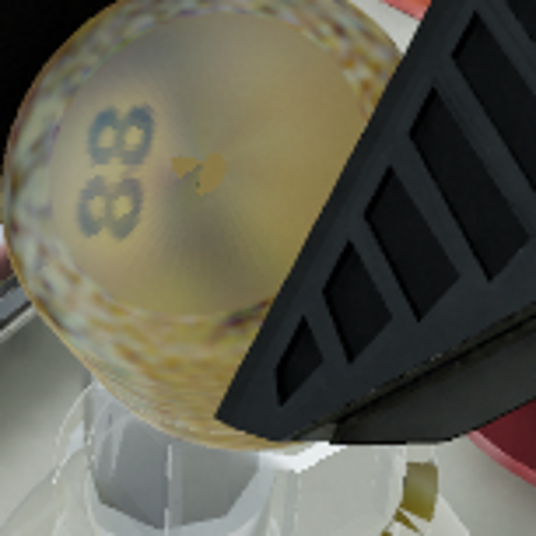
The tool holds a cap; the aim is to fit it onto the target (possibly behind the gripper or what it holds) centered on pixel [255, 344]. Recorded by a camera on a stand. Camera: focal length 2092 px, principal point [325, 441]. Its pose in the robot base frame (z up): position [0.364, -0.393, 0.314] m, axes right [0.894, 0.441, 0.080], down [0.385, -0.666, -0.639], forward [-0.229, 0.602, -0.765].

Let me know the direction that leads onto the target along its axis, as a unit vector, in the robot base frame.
[0.00, 0.00, -1.00]
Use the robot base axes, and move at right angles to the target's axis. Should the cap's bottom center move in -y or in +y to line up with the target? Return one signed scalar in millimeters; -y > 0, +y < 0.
0.4
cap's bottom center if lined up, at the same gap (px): [262, 255]
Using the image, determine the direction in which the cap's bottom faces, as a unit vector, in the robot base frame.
[0.08, 0.47, -0.88]
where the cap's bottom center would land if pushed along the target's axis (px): [258, 341]
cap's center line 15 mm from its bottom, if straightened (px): [278, 97]
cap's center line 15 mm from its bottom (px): [212, 171]
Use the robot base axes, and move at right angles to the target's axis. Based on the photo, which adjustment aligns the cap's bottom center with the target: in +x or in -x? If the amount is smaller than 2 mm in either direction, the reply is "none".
none
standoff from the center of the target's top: 9.7 mm
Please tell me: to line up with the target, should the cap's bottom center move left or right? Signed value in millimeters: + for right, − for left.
-0.2
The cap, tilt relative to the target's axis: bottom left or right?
right
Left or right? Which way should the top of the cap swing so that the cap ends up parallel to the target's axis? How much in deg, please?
right, 16°
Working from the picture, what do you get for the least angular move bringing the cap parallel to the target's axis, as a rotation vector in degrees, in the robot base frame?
[-28, 5, 0]
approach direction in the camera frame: [-0.08, 0.64, 0.76]
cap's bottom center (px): [265, 252]
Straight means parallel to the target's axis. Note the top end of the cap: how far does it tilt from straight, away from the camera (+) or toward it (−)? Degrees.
-24°
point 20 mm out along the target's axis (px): [271, 151]
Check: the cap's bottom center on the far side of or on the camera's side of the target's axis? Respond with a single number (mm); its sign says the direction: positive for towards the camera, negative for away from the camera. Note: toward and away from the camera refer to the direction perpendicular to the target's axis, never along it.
-0.3
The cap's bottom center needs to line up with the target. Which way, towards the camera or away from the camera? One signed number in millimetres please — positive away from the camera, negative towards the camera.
-0.3
